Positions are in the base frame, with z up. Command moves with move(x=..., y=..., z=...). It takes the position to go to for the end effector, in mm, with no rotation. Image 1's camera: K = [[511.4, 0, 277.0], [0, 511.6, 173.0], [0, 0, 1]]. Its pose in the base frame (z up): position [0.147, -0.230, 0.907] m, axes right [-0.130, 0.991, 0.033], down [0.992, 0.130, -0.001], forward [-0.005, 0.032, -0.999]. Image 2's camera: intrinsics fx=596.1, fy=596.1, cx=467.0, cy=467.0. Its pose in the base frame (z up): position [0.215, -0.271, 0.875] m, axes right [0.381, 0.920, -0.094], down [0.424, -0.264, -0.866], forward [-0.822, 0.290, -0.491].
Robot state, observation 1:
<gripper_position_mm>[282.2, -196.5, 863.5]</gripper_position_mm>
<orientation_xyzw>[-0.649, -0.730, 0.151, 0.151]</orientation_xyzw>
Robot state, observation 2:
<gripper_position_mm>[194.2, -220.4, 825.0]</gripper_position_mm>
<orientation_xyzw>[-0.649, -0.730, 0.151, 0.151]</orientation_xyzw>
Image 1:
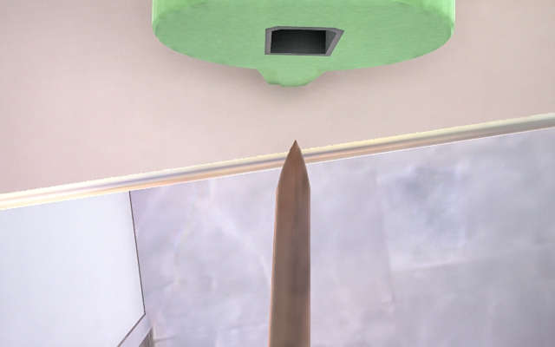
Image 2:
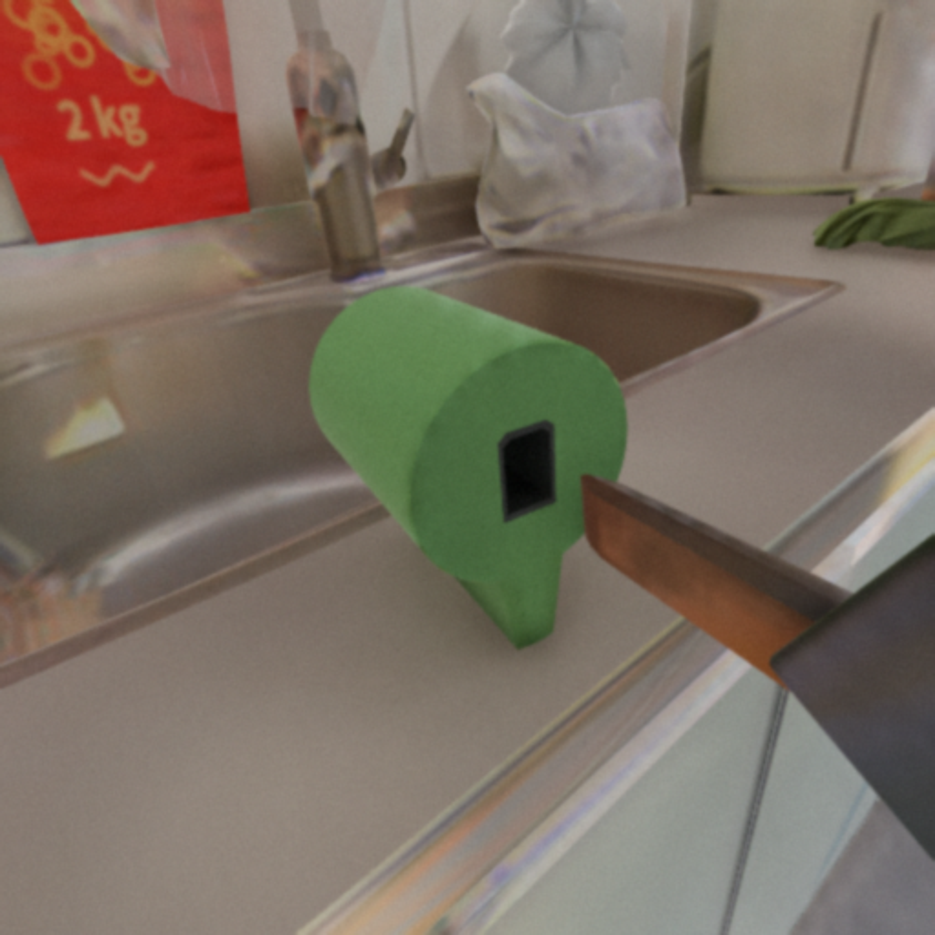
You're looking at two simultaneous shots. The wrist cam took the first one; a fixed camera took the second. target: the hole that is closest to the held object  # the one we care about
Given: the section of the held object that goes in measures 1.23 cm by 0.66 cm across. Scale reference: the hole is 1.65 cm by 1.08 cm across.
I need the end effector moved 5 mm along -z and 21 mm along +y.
move(x=194.2, y=-199.4, z=820.0)

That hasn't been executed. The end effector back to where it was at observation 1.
move(x=282.2, y=-196.5, z=863.5)

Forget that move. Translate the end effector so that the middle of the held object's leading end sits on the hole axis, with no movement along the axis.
move(x=194.1, y=-219.2, z=822.4)

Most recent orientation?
[-0.649, -0.730, 0.151, 0.151]
